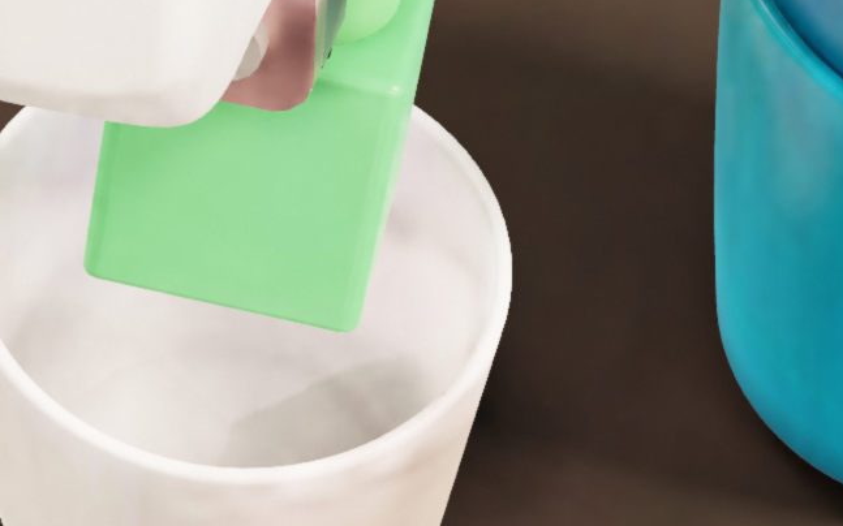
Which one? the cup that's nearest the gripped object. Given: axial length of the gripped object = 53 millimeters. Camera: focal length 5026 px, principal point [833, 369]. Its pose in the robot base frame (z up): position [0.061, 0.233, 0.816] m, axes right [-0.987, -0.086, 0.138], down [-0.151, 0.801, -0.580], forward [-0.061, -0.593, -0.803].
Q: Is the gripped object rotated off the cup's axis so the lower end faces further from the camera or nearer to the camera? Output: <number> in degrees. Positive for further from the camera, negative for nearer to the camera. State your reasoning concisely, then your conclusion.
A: Lower end at [241, 227]
10 mm back along its center line: [254, 158]
If it were straight, that would be at [245, 174]
The difference has a component of 18.2 px further from the camera
At about 7.01 px/mm, that's 18.2 / 7.01 = 2.6 mm
Its rear end leans asin(2.6 / 10) = 15° that way, so its lower end points nearer to the camera
Answer: -15

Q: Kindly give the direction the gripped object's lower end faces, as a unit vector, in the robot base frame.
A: [0.06, 0.27, -0.96]

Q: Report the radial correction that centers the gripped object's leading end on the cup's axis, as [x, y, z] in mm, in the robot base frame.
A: [0.3, -0.2, 0.0]

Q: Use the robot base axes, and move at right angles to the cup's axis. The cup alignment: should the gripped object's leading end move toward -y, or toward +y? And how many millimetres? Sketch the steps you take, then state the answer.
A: Move to the right ≈ -0.3 mm, along [-1.00, -0.10, 0.00]
Move further from the camera ≈ 0.2 mm, along [0.10, -1.00, 0.00]
y: -0.3 × -0.1 + 0.2 × -1.0 = -0.2 mm
Answer: -y, 0.2 mm

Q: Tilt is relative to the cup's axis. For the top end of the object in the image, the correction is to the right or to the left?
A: left

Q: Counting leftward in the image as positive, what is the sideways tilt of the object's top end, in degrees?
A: -5°

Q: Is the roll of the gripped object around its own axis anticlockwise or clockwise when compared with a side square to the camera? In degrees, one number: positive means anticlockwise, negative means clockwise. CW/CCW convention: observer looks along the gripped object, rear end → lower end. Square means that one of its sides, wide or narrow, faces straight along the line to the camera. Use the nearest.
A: -4

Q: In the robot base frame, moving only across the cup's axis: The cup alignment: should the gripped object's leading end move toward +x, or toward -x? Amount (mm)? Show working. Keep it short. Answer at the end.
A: Move to the right ≈ -0.3 mm, along [-1.00, -0.10, 0.00]
Move further from the camera ≈ 0.2 mm, along [0.10, -1.00, 0.00]
x: -0.3 × -1.0 + 0.2 × 0.1 = 0.3 mm
Answer: +x, 0.3 mm

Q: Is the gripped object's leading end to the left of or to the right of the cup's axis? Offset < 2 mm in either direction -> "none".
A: none

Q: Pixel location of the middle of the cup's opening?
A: [237, 253]

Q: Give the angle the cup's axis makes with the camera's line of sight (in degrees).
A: 37 deg

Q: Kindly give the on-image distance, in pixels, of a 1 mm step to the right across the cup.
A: 8.8

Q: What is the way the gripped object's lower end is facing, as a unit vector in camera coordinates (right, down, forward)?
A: [-0.21, 0.76, 0.61]

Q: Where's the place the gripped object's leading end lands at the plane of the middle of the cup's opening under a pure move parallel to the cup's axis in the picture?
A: [239, 255]
